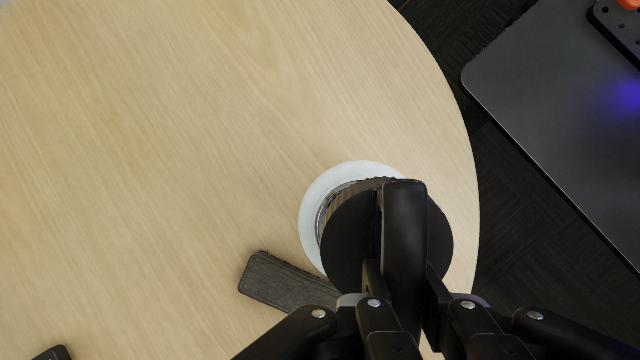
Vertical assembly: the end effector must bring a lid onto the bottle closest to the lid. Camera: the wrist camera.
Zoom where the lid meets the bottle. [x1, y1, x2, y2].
[270, 140, 480, 350]
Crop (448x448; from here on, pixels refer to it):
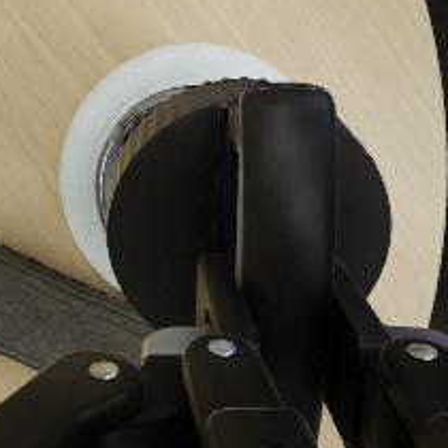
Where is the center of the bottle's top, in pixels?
x=195, y=189
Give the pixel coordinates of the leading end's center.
x=236, y=199
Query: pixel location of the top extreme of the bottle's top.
x=195, y=88
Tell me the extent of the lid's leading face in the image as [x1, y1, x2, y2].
[108, 76, 365, 312]
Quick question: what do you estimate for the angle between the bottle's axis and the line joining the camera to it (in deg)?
6
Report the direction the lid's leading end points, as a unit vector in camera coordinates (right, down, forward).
[0.02, -0.27, 0.96]
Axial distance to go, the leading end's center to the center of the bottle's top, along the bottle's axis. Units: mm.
Can't tell exactly when looking along the axis: probably 5 to 28 mm. A side view would settle it.
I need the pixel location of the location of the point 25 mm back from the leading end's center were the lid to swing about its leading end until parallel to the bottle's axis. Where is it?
x=242, y=211
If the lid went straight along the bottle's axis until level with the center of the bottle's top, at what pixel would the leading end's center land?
x=232, y=193
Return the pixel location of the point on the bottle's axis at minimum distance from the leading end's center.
x=196, y=195
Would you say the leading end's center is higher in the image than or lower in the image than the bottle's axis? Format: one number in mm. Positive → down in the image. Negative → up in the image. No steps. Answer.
1.1
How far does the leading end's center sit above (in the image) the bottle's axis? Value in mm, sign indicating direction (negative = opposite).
-1.1
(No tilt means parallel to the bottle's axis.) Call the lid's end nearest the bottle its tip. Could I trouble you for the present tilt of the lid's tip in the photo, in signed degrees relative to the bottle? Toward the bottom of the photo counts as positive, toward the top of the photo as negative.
-18°
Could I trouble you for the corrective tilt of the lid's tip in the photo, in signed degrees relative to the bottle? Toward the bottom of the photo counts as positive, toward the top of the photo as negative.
+18°
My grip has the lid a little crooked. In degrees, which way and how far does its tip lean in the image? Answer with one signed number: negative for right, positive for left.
5°
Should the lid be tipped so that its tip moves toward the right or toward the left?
Its tip should move toward the right.
